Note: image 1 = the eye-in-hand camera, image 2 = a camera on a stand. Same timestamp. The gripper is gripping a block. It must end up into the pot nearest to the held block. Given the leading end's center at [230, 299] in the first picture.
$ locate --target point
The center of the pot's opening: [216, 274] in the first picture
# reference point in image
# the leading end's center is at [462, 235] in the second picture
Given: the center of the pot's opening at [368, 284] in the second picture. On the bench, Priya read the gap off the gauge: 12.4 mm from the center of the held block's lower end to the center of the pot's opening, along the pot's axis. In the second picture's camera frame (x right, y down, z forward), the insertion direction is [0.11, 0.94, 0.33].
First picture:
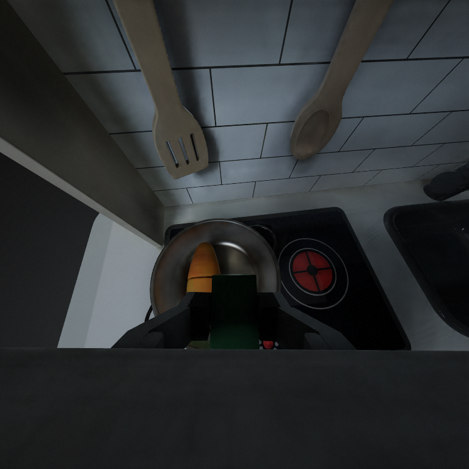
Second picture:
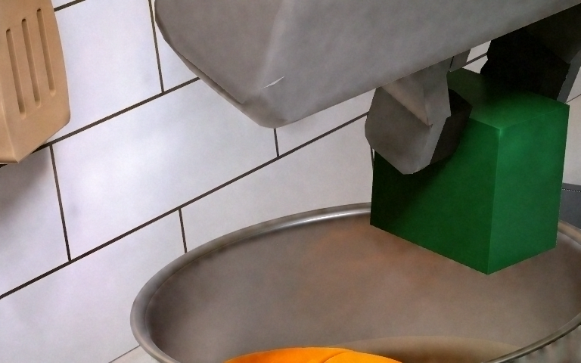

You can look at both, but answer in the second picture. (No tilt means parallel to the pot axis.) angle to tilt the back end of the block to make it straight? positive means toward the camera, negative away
-3°
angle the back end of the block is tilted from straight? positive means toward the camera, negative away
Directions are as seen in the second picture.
+3°
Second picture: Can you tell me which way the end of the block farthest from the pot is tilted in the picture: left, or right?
Right
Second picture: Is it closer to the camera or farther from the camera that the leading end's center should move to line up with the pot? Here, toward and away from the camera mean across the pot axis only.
farther
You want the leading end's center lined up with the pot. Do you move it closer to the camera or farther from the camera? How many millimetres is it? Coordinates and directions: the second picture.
4.8 mm farther
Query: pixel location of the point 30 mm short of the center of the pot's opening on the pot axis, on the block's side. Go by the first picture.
[211, 269]
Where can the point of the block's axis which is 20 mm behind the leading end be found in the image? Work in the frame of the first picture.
[232, 304]
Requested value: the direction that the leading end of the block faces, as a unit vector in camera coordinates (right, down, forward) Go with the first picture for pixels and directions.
[-0.09, 0.25, 0.96]
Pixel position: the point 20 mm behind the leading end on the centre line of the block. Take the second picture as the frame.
[468, 160]
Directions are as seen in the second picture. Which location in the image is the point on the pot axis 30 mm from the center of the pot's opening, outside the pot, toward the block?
[356, 172]
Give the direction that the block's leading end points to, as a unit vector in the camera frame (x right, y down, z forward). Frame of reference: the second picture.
[-0.04, 0.92, 0.38]
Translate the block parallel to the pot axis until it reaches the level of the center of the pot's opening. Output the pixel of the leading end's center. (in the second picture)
[466, 282]
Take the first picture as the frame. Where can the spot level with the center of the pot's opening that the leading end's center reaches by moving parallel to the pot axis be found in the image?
[230, 298]
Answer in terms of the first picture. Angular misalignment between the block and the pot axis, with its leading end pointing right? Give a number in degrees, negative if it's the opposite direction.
-5
